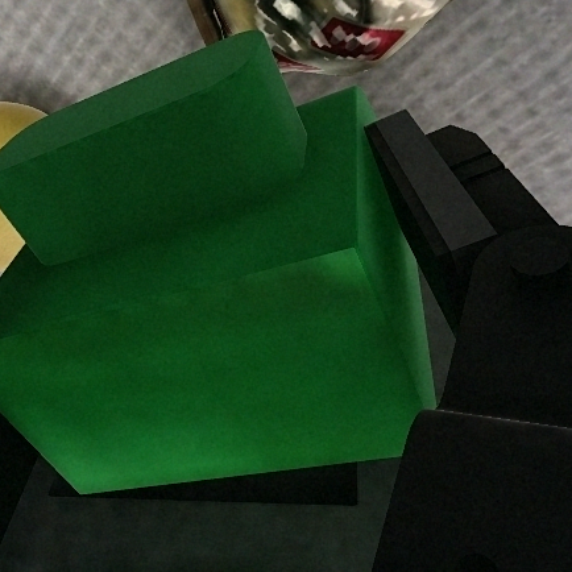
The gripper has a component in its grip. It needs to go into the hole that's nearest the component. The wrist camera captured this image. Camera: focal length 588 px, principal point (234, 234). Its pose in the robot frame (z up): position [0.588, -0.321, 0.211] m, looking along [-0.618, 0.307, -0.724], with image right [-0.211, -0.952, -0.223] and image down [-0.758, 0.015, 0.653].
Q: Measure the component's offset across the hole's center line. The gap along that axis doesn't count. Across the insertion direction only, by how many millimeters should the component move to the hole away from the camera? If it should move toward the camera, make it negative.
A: +15.9 mm
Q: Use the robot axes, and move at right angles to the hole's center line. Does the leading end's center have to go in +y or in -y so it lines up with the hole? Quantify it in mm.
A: +y, 17.9 mm
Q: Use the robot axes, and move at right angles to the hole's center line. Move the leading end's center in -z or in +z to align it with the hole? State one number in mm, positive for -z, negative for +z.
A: 8.7
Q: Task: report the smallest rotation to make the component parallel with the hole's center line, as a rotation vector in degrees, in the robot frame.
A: [0, -4, -14]
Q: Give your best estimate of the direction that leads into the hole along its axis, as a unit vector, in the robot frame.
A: [-1.00, 0.00, 0.00]
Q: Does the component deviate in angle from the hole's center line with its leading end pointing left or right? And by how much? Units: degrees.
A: Right, 11°
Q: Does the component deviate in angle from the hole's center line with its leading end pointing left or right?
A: Right
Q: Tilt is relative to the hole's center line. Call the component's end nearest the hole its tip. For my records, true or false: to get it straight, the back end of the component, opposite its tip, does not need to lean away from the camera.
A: True
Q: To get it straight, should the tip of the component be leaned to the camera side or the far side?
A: Lean it 10° to the far side.
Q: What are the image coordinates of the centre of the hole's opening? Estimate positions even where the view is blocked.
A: (216, 372)
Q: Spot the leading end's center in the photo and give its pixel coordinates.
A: (261, 337)
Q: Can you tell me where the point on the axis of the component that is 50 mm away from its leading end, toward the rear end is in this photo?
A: (135, 120)
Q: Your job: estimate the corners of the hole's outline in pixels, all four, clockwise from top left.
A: (125, 287), (351, 273), (357, 505), (47, 496)
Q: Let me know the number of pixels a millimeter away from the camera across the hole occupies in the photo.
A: 3.2
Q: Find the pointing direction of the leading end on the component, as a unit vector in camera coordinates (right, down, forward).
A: [0.42, 0.77, 0.48]
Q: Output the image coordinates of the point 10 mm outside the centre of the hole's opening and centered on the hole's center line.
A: (206, 346)
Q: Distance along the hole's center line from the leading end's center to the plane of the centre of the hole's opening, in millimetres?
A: 24.7 mm
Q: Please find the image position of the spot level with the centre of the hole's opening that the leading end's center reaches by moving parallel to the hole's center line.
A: (281, 408)
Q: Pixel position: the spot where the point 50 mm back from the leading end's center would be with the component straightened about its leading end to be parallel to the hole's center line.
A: (199, 116)
